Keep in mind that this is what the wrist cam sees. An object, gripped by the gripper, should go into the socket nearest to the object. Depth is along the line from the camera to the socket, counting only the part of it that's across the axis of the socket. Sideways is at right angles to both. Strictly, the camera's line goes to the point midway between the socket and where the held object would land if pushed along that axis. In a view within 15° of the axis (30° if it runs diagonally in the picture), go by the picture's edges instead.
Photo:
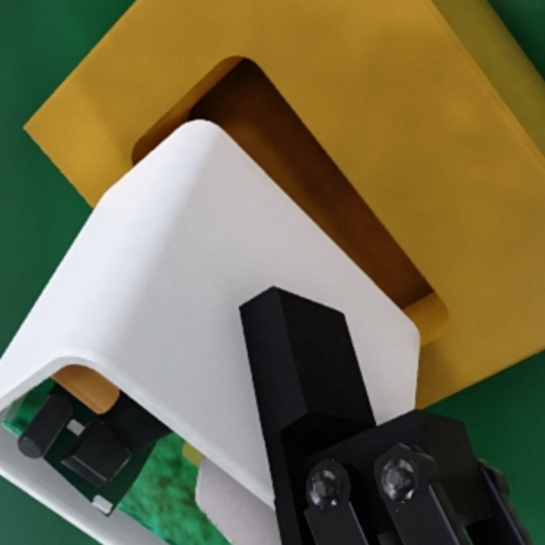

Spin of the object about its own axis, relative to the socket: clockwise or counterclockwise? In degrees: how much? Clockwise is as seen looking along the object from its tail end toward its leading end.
clockwise, 1°

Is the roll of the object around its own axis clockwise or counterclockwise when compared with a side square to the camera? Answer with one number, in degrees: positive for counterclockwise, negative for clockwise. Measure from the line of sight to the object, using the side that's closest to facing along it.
-32

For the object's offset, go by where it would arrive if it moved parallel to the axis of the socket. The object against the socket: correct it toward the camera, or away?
toward the camera

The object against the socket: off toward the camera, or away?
away

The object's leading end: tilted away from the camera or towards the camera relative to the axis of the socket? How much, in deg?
towards, 5°

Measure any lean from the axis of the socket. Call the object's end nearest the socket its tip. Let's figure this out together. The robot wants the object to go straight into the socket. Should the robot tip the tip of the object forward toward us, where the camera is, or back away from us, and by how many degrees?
Back away from us, 5 degrees.
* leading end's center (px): (265, 270)
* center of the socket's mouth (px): (287, 238)
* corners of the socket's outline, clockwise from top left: (120, 156), (240, 41), (461, 324), (325, 398)
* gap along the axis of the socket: 7.1 mm
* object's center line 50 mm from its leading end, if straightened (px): (137, 430)
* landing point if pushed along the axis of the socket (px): (278, 254)
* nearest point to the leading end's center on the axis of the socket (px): (274, 254)
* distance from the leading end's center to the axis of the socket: 3.9 mm
